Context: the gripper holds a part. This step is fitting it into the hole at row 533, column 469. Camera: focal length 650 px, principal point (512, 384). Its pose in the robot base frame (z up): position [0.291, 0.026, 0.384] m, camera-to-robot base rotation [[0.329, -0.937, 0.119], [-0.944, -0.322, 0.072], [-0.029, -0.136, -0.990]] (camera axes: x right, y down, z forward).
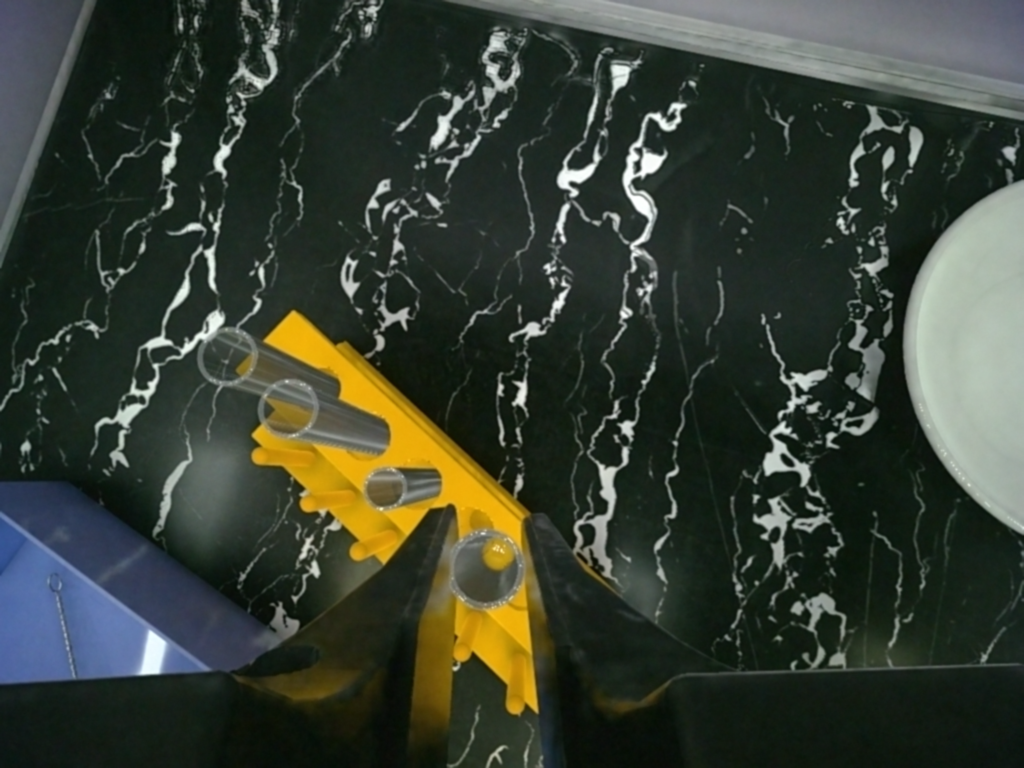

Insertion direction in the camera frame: [0.03, 0.14, 0.99]
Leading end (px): (498, 553)
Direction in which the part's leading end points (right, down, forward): [0.00, 0.23, 0.97]
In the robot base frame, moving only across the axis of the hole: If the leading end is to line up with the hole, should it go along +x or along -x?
+x
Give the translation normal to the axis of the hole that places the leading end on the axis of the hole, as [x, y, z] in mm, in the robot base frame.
[1.9, 15.1, 0.0]
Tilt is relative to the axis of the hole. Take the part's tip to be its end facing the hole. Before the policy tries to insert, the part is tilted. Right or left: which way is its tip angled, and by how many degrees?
Left, 1.8 degrees
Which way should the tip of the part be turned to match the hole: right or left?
Right
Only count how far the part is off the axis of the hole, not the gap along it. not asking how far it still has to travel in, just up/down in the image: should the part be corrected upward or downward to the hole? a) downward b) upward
b
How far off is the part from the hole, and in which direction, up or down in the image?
6.7 mm down
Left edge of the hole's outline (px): (444, 533)
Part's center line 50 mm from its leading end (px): (496, 556)
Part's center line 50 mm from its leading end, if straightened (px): (491, 570)
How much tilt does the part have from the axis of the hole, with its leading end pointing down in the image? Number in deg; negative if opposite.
+5.6
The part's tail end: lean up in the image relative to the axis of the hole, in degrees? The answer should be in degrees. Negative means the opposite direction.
+5.6
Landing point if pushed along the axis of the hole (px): (500, 549)
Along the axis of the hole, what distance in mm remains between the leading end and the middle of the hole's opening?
Unclear from nearly end-on: probably 0 to 26 mm. A side view would help.
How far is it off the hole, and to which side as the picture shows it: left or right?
13.6 mm to the right
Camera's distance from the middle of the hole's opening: 29.5 cm
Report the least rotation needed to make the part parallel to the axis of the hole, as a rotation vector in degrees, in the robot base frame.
[0, -6, 0]
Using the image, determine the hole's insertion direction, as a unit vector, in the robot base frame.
[0.00, 0.00, -1.00]
